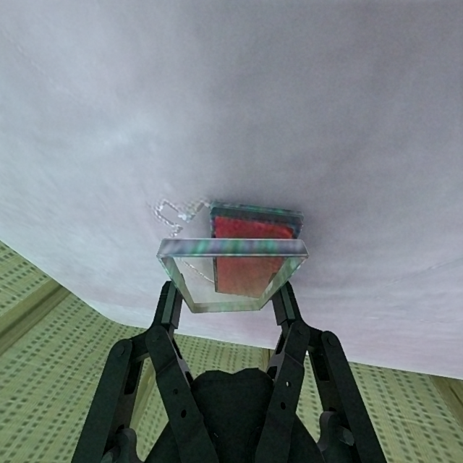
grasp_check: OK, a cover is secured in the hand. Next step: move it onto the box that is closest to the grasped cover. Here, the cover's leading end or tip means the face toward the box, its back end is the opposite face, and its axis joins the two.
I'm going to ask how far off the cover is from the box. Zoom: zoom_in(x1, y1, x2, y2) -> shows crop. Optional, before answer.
zoom_in(130, 140, 380, 390)
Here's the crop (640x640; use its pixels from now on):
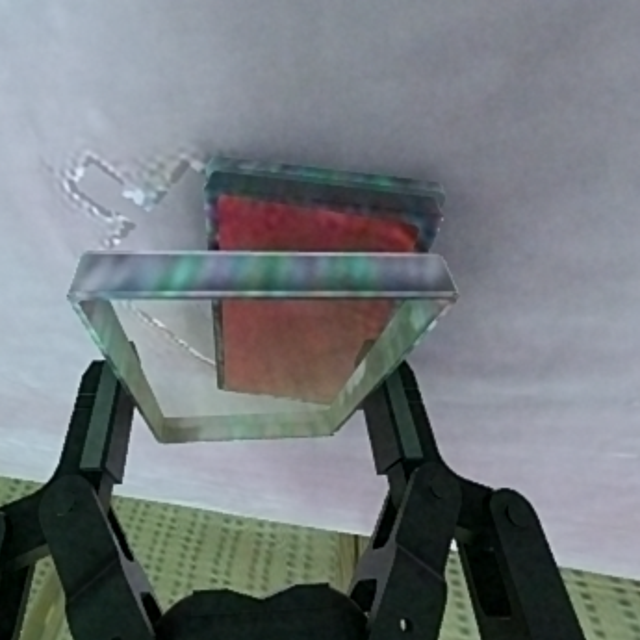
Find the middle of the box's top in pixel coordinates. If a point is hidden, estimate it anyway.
(300, 325)
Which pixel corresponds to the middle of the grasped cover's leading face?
(253, 365)
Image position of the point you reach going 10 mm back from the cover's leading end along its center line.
(254, 395)
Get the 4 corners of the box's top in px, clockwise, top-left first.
(201, 183), (446, 213), (364, 417), (216, 389)
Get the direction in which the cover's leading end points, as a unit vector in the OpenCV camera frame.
[-0.04, -0.77, 0.64]
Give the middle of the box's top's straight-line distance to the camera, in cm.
16.3 cm
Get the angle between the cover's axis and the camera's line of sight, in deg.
69
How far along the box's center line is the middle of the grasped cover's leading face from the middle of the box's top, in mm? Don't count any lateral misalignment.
28 mm
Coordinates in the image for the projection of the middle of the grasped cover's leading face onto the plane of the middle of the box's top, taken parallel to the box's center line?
(267, 304)
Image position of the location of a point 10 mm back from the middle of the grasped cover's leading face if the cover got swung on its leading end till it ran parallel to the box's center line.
(247, 392)
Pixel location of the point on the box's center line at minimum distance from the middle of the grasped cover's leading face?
(292, 387)
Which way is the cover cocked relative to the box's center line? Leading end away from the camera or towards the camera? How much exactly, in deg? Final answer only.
12° towards
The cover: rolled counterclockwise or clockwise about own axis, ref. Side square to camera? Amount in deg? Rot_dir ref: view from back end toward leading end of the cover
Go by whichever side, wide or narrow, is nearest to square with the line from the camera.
4° clockwise
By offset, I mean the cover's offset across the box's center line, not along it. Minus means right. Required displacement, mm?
-15 mm
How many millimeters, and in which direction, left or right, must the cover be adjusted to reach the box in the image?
15 mm, right
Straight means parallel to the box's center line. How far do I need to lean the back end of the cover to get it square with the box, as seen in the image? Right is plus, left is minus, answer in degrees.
-13°
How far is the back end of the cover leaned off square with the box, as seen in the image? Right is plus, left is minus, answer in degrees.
13°
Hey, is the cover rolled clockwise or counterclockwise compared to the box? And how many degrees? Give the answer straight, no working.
3° clockwise
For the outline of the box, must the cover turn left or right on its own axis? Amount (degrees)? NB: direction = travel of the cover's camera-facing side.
3° left
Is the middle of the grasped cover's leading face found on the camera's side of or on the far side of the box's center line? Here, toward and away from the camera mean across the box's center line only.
Camera's side
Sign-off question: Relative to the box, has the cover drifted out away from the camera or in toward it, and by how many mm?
In toward the camera, 9 mm
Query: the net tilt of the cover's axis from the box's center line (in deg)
18
